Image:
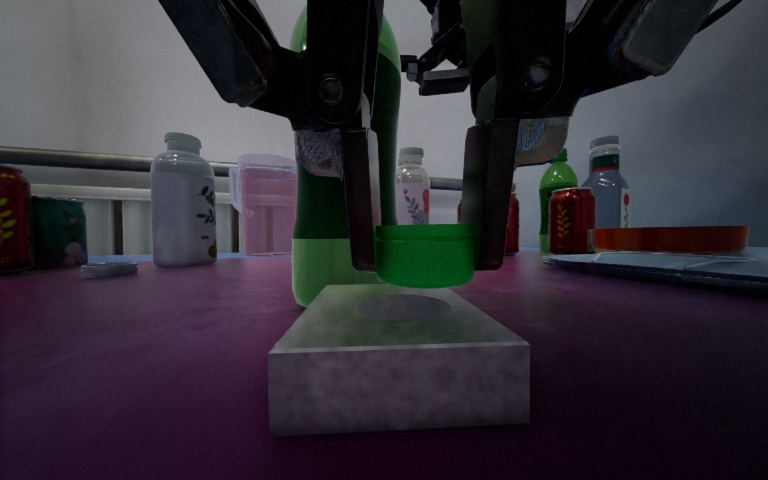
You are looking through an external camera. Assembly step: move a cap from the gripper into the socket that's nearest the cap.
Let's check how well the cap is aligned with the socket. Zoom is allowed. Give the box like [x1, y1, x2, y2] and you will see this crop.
[290, 170, 550, 430]
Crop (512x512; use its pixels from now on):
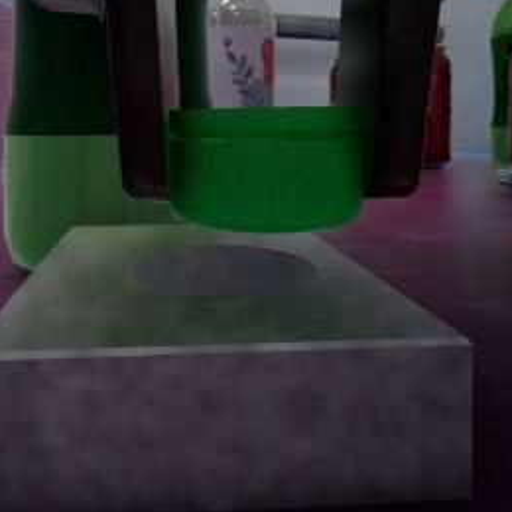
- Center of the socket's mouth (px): [223, 266]
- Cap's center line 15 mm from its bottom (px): [261, 118]
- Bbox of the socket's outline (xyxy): [131, 244, 318, 298]
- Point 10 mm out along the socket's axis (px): [223, 205]
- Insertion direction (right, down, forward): [0.01, 1.00, 0.02]
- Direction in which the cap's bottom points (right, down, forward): [0.02, 1.00, 0.04]
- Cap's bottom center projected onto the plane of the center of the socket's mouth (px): [262, 273]
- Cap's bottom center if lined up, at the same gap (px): [223, 211]
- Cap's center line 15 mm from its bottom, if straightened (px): [262, 118]
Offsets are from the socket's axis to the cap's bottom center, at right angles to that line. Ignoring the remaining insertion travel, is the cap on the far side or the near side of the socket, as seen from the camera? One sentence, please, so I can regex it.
It is on the near side.
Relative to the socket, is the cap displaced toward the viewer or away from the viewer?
Toward the viewer
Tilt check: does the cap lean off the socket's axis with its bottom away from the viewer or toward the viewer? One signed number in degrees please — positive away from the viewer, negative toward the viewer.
1.2
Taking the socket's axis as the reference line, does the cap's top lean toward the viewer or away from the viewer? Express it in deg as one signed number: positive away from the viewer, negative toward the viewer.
-1.2
